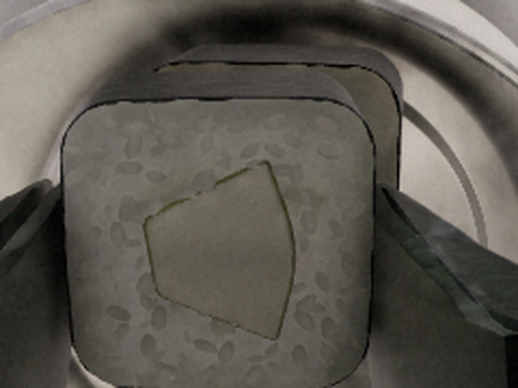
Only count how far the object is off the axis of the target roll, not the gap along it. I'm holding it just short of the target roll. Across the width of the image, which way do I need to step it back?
To the right.

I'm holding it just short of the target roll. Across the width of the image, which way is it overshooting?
To the left.

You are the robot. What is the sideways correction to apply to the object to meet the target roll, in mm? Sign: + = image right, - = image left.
+5.4 mm

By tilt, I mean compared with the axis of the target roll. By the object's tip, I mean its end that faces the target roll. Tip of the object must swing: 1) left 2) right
2

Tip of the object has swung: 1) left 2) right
1
